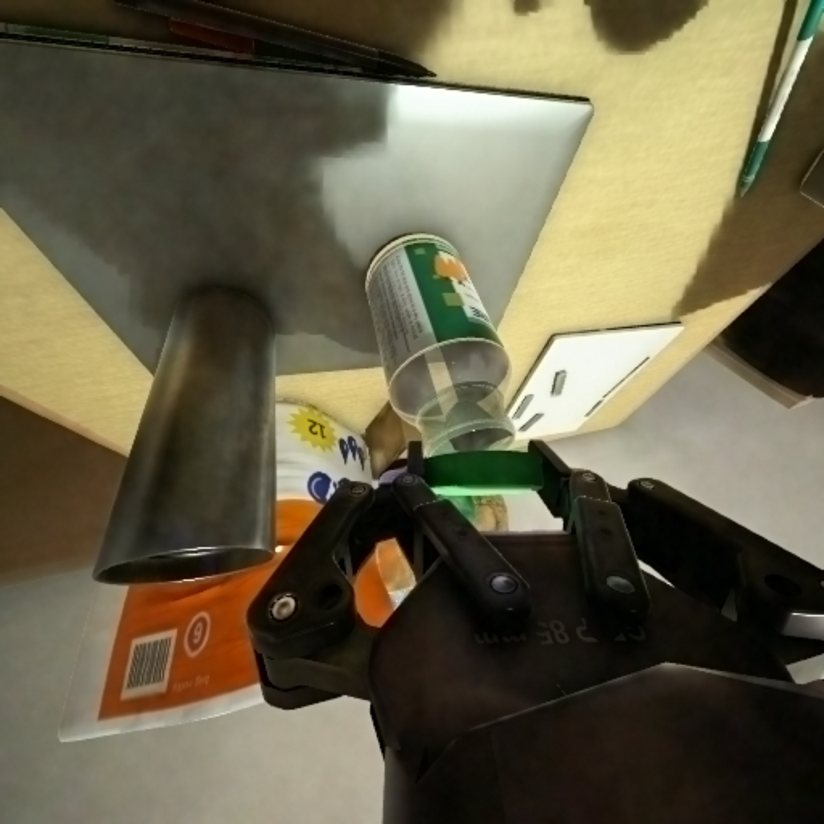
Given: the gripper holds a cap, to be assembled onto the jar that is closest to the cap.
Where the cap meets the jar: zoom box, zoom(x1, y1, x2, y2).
zoom(340, 330, 540, 530)
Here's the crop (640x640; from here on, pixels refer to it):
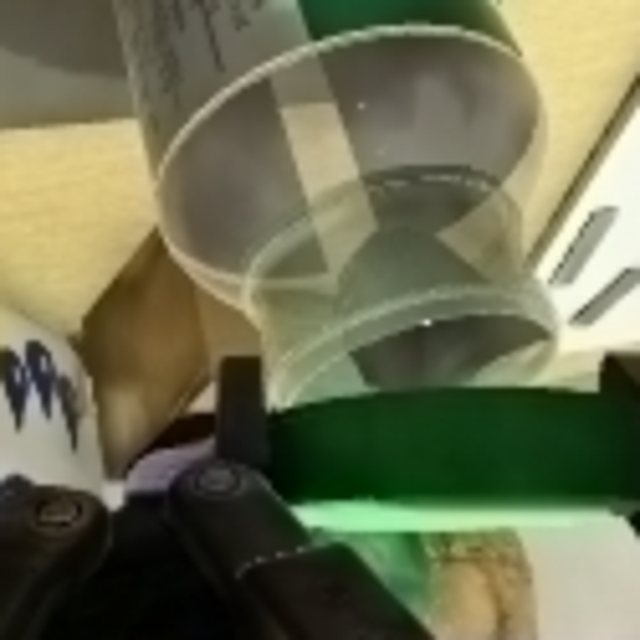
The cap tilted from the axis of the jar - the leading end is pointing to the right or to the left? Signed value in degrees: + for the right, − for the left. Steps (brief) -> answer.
Leading end at (441, 425)
10 mm back along its center line: (446, 490)
If it were straight, that would be at (461, 486)
The difference has a component of 16.5 px to the left
At about 6.6 px/mm, that's 16.5 / 6.6 = 2.5 mm
Its rear end leans asin(2.5 / 10) = 14° that way, so its leading end points to the right
=> 14
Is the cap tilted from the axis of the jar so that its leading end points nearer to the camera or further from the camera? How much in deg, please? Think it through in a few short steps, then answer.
If it were straight, the cap would be seen about 71° from end-on
It's seen about 81° from end-on
Its rear end leans 81 - 71 = 10° further from the camera, so its leading end points nearer to the camera
=> Nearer, 10 degrees
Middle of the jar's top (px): (420, 385)
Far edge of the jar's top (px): (436, 430)
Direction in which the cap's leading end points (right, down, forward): [-0.01, -0.95, 0.32]
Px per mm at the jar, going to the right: 5.6
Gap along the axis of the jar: 14.7 mm
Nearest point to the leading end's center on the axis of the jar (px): (446, 462)
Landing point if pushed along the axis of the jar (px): (412, 343)
